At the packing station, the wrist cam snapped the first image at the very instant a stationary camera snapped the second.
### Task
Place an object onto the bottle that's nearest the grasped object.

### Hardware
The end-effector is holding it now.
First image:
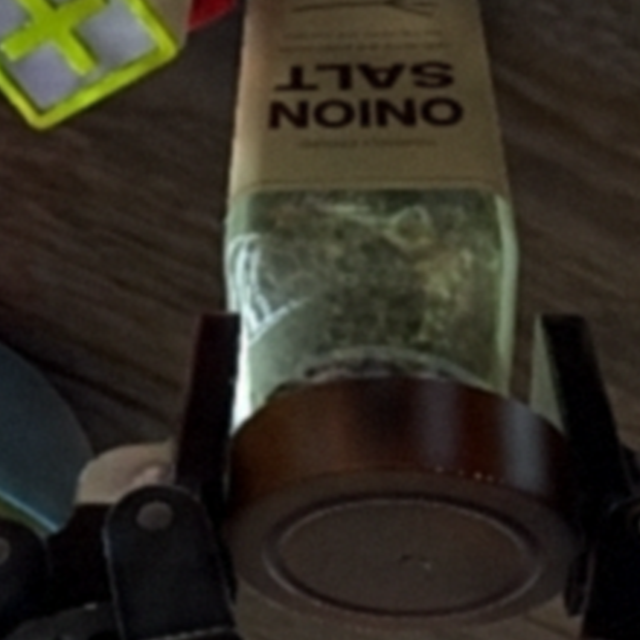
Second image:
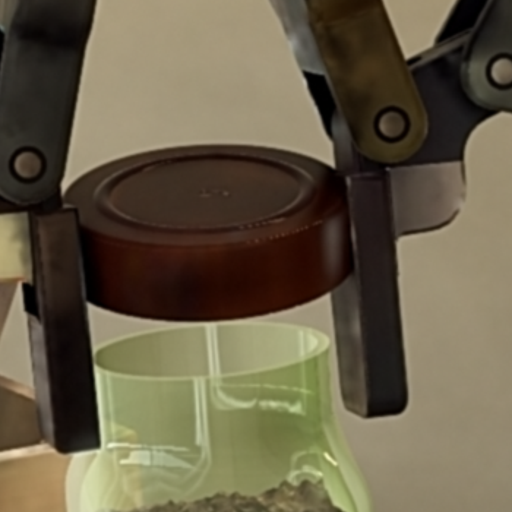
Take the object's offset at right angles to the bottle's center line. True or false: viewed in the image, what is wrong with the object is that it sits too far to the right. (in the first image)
True
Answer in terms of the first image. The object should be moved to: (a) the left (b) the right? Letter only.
a
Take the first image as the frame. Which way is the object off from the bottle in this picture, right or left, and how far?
Right, 3.1 mm
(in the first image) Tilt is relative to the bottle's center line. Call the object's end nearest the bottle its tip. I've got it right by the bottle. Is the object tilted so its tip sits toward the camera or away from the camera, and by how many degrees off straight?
Tip toward the camera, 10°
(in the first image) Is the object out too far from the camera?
No
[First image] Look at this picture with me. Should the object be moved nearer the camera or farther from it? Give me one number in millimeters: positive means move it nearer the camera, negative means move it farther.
-7.8 mm
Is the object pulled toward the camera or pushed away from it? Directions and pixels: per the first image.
pulled
